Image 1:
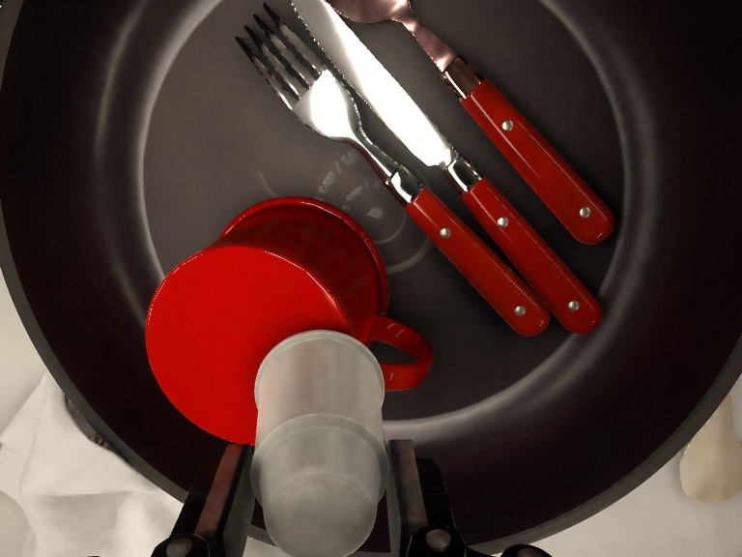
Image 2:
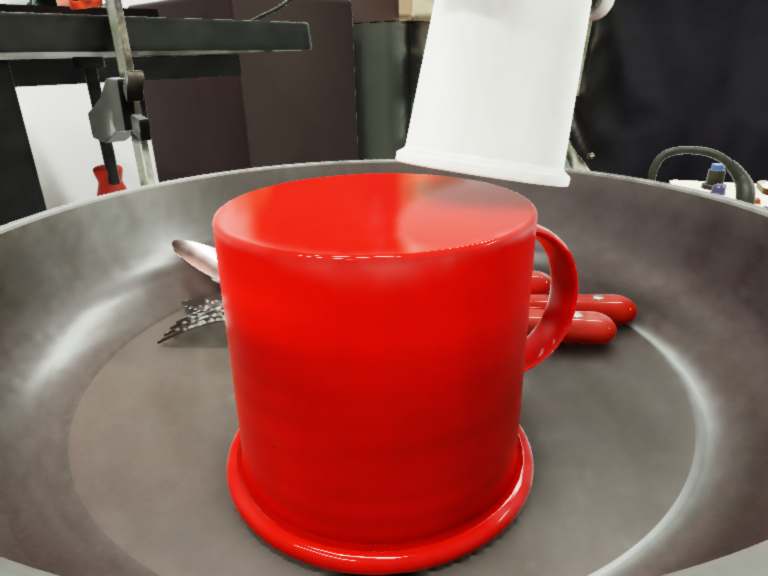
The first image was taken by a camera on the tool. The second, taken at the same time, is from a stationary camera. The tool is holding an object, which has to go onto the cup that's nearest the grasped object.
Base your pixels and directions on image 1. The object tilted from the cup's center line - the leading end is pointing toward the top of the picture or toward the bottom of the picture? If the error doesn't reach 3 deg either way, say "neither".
neither

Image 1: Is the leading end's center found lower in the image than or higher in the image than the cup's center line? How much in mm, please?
10.8 mm lower

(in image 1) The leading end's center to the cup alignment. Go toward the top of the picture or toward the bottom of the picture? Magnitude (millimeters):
10.8 mm up

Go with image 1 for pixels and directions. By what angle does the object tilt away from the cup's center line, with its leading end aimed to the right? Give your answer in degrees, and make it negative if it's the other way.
-12

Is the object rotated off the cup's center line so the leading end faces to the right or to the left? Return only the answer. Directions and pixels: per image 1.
Left
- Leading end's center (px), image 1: [320, 389]
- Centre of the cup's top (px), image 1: [247, 351]
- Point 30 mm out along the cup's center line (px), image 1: [216, 389]
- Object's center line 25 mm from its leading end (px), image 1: [320, 425]
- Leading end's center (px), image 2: [480, 173]
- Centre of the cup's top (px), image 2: [375, 203]
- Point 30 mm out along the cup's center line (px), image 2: [371, 79]
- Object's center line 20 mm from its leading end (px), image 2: [494, 96]
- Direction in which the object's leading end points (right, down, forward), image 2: [-0.14, 0.96, 0.25]
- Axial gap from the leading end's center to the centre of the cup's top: 5.1 mm
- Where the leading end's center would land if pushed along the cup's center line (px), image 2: [479, 191]
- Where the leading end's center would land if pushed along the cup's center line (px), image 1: [323, 382]

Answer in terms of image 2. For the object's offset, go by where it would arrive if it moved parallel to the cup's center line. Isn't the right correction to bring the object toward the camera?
Yes

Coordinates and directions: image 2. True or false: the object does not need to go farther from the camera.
True
